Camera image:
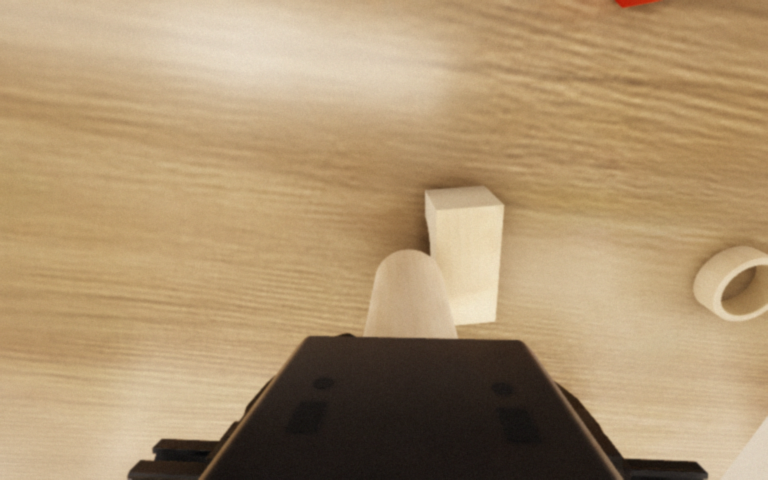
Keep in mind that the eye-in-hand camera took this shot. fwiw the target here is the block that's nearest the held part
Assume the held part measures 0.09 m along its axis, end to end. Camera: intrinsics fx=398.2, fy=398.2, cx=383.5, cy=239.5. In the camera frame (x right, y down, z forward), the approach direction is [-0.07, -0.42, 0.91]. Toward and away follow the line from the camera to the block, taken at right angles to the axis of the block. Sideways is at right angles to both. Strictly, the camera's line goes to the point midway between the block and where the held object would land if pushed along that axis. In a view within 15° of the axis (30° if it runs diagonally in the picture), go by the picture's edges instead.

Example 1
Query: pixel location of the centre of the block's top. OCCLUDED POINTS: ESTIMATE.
x=468, y=270
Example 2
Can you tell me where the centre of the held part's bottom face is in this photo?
x=408, y=280
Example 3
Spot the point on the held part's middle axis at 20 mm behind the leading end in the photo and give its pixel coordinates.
x=409, y=299
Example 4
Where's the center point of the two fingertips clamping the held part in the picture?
x=412, y=381
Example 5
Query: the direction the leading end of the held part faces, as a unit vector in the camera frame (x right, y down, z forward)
[0.05, -0.28, 0.96]
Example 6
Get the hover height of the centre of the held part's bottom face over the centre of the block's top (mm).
5 mm
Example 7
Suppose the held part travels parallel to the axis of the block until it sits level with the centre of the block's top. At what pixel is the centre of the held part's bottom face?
x=407, y=274
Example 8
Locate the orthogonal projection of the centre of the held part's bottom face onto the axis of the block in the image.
x=471, y=276
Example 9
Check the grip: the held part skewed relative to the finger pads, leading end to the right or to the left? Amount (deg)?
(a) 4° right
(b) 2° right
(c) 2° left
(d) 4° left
c
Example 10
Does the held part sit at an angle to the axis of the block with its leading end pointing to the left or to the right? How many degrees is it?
right, 3°
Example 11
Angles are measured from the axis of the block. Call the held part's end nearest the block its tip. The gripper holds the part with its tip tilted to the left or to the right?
The tip is tilted to the right.
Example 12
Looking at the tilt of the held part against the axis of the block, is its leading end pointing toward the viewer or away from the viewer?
away
